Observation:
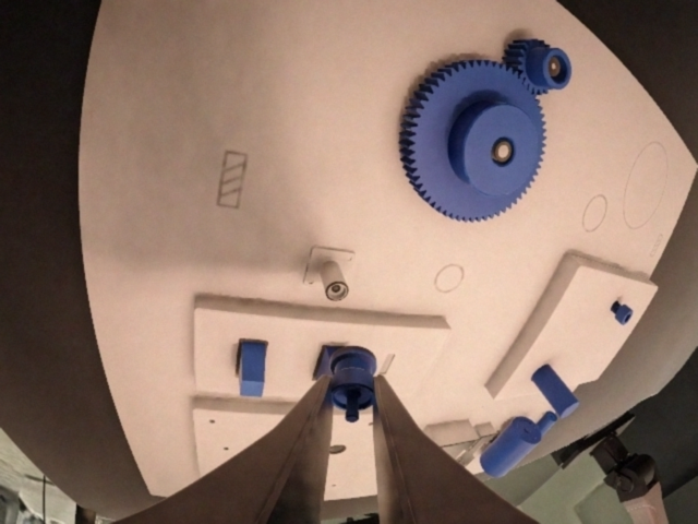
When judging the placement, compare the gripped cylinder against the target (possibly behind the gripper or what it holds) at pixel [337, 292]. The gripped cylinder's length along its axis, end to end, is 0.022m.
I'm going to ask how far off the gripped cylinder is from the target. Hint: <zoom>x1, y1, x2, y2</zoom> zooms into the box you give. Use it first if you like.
<zoom>210, 200, 450, 440</zoom>
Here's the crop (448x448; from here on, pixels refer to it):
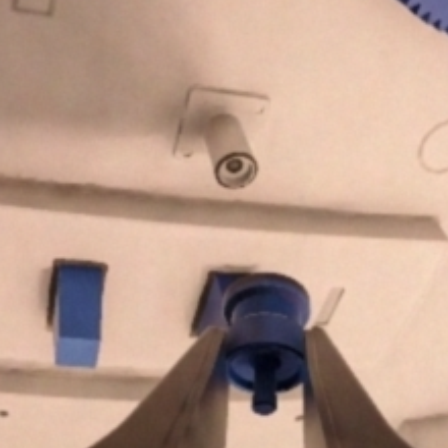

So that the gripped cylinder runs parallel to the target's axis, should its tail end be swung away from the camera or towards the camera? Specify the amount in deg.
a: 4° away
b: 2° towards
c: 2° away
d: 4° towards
a

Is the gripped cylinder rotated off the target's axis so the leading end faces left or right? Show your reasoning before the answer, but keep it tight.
Leading end at (266, 301)
20 mm back along its center line: (264, 397)
If it were straight, that would be at (298, 395)
The difference has a component of 33.1 px left
At about 6.81 px/mm, that's 33.1 / 6.81 = 4.9 mm
Its tail end leans asin(4.9 / 20) = 14° that way, so its leading end points right
So: right

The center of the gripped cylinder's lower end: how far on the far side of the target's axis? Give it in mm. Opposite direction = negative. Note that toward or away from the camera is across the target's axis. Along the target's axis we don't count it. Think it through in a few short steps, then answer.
Leading end at (266, 301), target at (236, 172)
Gap along the axis ≈ 24.7 mm
Pushed straight on, it lands at (237, 212)
Its miss has a component of 38.1 px away from the camera
Scale that way ≈ 4.03 px/mm
Offset = 38.1 / 4.03 = 9.5 mm
So: 9.5

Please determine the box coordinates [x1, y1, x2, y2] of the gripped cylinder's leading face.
[223, 270, 310, 329]

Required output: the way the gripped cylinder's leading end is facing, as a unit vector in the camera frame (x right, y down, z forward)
[0.03, -0.49, 0.87]
